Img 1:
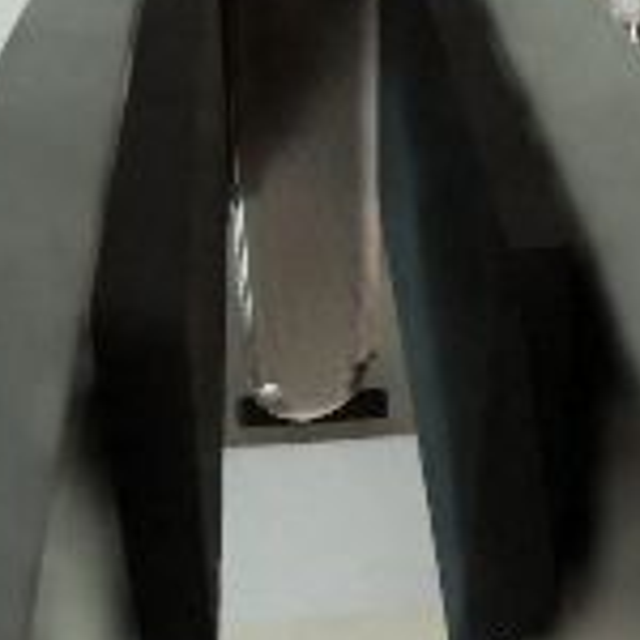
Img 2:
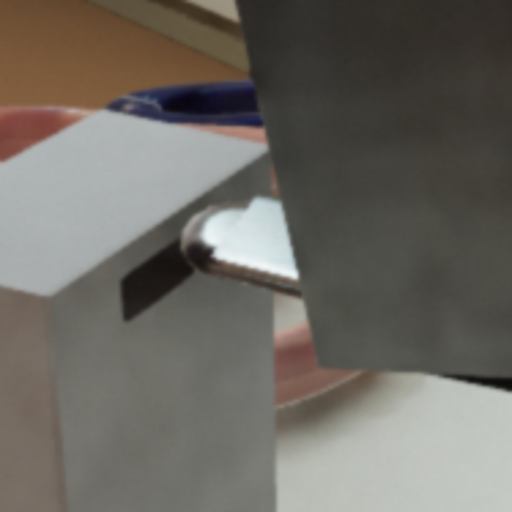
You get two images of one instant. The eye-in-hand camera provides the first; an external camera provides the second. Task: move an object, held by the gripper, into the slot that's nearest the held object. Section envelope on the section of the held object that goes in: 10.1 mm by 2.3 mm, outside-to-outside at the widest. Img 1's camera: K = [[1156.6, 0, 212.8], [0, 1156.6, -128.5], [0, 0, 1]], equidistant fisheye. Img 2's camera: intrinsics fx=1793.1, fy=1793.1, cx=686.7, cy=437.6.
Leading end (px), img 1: (314, 417)
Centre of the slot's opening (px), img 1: (314, 407)
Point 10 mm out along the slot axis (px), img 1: (310, 300)
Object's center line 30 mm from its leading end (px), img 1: (292, 32)
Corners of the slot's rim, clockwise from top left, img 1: (235, 396), (388, 386), (395, 417), (236, 428)
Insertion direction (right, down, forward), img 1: [0.06, 0.99, 0.13]
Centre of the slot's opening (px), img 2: (159, 275)
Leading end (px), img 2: (187, 224)
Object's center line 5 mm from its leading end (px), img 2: (239, 236)
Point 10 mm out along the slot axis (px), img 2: (262, 299)
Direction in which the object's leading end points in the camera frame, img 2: [-0.96, -0.23, 0.18]
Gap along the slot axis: 2.8 mm
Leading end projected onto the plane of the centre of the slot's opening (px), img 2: (158, 218)
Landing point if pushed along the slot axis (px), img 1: (315, 446)

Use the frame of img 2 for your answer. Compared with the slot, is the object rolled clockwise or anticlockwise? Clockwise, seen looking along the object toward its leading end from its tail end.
Anticlockwise

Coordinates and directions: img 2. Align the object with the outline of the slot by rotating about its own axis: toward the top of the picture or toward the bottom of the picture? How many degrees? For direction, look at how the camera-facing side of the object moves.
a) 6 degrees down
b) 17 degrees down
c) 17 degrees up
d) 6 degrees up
c

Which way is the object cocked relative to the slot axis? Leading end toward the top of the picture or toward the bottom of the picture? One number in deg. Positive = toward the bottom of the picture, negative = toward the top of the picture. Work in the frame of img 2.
0

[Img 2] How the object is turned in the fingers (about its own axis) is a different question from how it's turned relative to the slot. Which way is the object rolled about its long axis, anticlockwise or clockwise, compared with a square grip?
Anticlockwise

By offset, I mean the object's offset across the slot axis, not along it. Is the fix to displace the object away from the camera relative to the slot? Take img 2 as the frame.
Yes

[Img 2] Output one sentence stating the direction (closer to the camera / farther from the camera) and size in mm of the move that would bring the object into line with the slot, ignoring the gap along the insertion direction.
Move it 2.3 mm farther from the camera.

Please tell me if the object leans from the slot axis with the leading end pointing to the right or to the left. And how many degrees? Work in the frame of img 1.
Right, 1 degree
